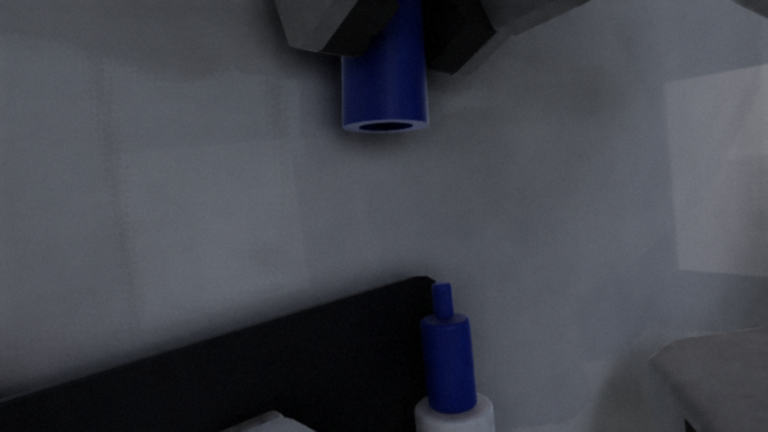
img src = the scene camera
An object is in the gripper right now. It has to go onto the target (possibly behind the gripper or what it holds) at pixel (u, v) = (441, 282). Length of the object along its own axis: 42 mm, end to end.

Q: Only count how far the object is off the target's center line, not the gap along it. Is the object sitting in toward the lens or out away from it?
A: out
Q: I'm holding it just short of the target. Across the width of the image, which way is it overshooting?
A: To the left.
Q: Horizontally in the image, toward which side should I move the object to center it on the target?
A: The right.
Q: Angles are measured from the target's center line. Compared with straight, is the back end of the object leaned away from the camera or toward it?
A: Away from the camera
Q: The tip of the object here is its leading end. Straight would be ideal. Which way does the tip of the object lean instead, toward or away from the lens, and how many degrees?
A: Toward the lens, 6°
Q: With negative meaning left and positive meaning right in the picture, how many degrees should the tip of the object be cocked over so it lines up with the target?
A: 5°
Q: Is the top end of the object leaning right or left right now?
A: Right
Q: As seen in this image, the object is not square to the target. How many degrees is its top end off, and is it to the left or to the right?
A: 5 degrees, to the right
